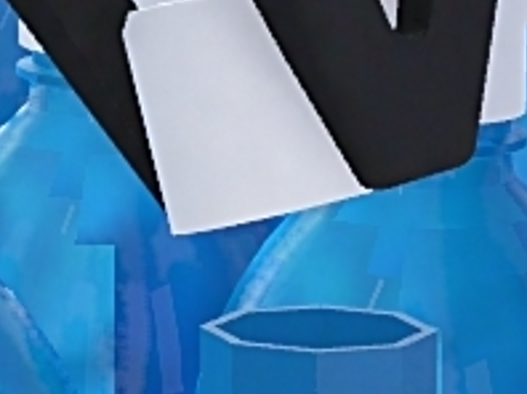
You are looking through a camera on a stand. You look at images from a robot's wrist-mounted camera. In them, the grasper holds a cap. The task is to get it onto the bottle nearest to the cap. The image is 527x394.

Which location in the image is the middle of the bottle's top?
(319, 328)

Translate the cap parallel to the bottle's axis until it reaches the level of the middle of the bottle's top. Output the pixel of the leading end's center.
(308, 330)

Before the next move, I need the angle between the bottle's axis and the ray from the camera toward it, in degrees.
79 deg

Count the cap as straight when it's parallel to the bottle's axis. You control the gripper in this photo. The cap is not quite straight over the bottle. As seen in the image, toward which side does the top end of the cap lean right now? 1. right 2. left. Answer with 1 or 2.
2

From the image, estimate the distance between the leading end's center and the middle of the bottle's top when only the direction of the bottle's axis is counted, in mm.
14.3 mm

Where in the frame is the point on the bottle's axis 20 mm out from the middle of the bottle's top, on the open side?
(322, 145)

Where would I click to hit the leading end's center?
(310, 199)

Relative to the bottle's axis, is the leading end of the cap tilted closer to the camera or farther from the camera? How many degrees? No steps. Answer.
closer, 7 deg

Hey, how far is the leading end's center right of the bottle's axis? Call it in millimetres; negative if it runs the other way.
-1.1

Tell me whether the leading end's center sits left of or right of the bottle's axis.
left

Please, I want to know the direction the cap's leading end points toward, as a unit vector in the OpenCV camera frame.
[0.24, 0.97, 0.10]
